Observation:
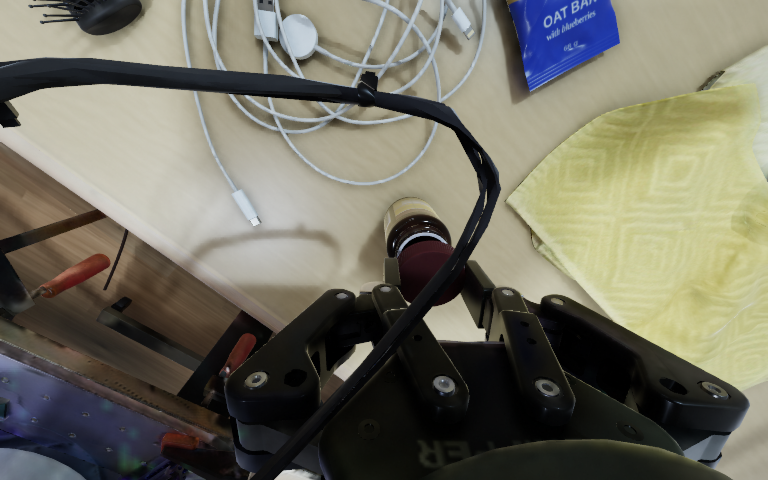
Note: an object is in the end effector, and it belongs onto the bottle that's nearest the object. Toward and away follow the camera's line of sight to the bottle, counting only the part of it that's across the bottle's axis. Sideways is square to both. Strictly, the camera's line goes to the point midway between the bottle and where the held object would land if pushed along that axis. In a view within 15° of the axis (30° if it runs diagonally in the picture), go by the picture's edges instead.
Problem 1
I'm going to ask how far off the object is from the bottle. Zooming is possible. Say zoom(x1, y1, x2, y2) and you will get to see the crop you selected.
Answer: zoom(370, 180, 500, 310)
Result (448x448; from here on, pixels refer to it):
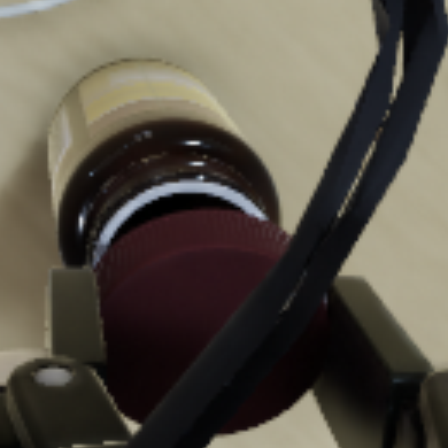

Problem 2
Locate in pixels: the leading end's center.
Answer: [200, 309]

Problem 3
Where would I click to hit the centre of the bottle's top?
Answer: [186, 271]

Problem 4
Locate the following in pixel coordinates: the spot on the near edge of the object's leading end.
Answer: [161, 215]

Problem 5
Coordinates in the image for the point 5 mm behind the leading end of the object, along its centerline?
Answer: [203, 327]

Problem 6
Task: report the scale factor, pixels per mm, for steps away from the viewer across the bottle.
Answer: 4.9

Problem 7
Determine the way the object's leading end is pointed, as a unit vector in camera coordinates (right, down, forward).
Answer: [0.00, -0.53, 0.85]

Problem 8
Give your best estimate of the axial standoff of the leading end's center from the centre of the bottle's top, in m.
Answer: 0.0153 m

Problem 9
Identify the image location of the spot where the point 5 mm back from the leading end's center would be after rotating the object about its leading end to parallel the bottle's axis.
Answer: [205, 322]

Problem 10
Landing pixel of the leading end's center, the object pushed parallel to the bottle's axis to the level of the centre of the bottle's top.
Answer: [185, 273]

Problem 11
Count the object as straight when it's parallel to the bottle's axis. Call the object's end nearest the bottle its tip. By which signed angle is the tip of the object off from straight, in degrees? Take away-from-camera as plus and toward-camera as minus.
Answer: -10.2°

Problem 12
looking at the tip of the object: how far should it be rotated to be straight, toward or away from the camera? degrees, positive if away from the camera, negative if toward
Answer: +10.2°

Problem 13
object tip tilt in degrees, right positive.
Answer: 5.7

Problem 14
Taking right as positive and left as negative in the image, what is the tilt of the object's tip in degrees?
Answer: 5.7°

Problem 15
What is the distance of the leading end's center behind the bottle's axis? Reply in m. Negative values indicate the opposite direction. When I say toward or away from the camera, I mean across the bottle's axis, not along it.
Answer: 0.0002

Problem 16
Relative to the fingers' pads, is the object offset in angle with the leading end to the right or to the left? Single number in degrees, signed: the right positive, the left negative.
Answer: -0.1

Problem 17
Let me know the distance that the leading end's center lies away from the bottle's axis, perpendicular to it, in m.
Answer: 0.0003 m
